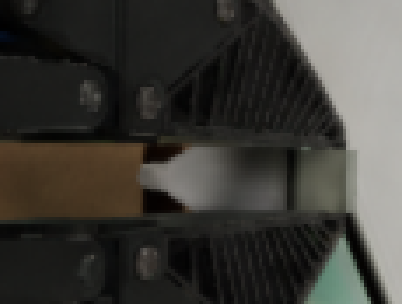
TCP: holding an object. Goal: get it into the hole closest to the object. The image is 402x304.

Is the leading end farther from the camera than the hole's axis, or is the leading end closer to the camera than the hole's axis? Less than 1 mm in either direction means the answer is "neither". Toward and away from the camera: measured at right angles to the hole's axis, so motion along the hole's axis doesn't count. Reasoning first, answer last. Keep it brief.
Leading end at (145, 176), hole at (163, 185)
Gap along the axis ≈ 3.6 mm
Pushed straight in, it lands at (130, 176)
Its miss has a component of 33.5 px closer to the camera
Scale that way ≈ 3.57 px/mm
Offset = 33.5 / 3.57 = 9.4 mm
Final answer: closer
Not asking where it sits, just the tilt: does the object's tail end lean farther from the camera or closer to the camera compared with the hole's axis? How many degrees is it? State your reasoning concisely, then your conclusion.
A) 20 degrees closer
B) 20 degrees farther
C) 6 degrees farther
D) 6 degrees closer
If it were straight, the object would be seen about 49° from end-on
It's seen about 55° from end-on
Its tail end leans 55 - 49 = 6° farther from the camera, so its leading end points closer to the camera
Final answer: C
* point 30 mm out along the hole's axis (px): (291, 186)
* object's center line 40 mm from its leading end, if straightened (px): (326, 177)
